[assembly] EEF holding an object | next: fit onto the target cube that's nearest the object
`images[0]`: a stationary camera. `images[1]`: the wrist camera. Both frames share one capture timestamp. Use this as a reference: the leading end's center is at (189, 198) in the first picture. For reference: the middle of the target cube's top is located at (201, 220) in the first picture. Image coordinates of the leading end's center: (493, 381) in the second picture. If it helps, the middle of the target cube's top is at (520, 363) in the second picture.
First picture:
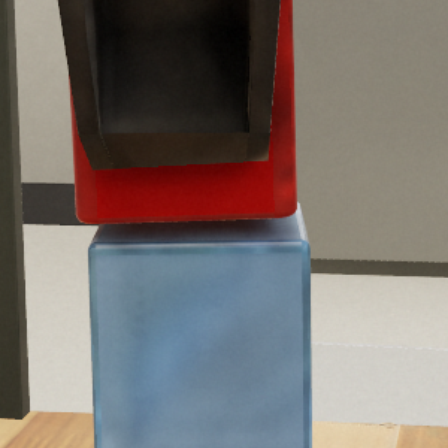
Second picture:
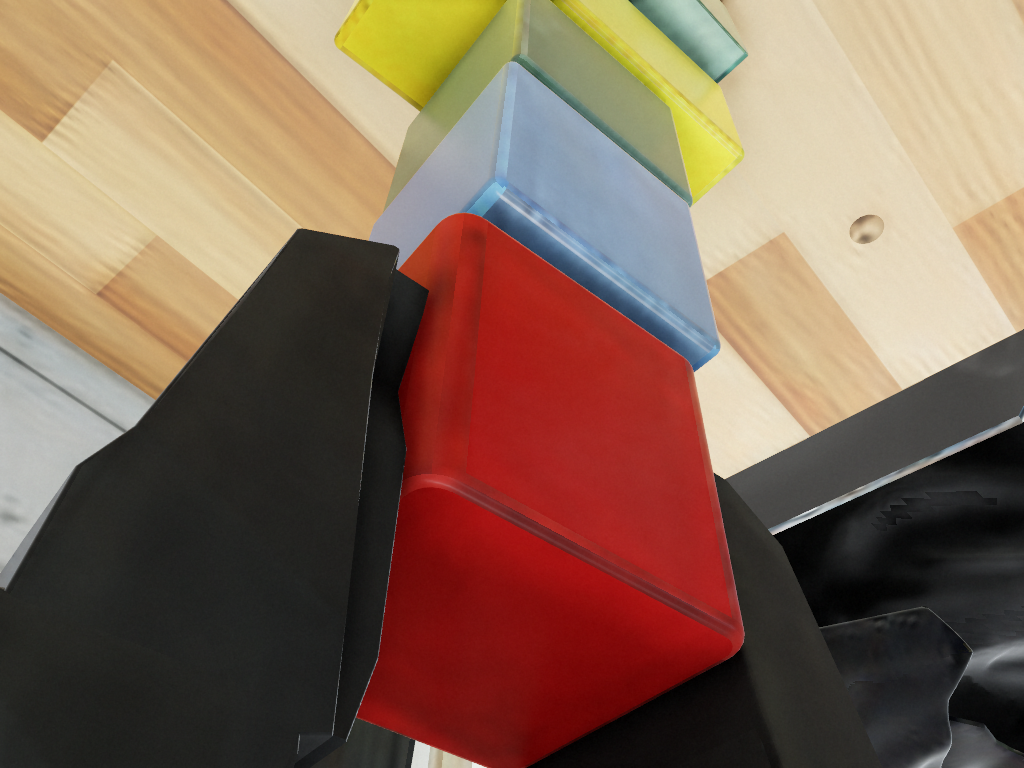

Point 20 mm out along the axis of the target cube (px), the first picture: (198, 75)
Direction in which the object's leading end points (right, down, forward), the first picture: [0.03, 0.98, 0.19]
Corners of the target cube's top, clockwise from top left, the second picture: (496, 175), (728, 353), (537, 502), (320, 373)
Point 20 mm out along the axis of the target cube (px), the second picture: (512, 514)
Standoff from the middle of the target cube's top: 3 mm
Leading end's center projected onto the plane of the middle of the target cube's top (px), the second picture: (494, 364)
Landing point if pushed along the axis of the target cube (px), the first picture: (189, 217)

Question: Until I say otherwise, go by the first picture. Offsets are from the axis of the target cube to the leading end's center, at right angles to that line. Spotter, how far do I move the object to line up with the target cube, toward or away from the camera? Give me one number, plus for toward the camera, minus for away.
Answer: +2 mm

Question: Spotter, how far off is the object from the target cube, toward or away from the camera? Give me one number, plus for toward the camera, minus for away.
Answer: -2 mm

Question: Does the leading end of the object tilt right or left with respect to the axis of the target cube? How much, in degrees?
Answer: 1° right

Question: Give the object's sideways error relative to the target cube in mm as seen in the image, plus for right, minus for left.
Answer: -2 mm

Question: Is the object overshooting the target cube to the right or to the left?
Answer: left

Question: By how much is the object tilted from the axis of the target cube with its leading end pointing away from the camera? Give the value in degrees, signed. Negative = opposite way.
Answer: 1
